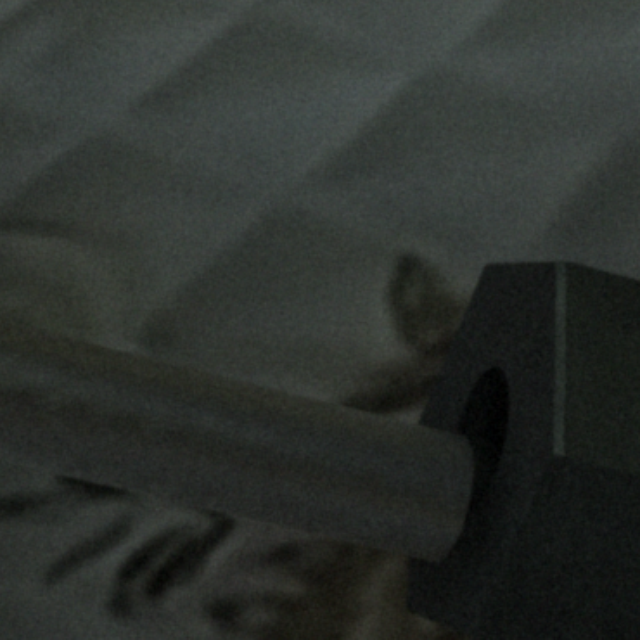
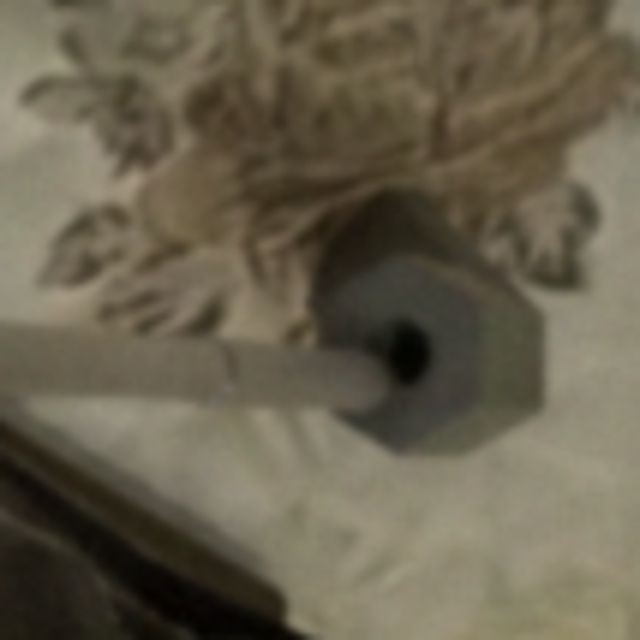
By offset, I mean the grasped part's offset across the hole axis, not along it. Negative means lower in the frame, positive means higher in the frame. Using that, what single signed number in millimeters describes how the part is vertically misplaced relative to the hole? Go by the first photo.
-4.2 mm

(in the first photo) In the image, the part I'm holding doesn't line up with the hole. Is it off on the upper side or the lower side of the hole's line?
lower

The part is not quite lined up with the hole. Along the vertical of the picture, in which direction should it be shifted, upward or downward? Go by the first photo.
Upward

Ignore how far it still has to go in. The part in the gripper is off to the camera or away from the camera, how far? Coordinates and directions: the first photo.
To the camera, 4.2 mm.

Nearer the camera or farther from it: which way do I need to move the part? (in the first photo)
Farther from it.

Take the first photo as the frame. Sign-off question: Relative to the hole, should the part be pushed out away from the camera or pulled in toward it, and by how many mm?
Out away from the camera, 4.2 mm
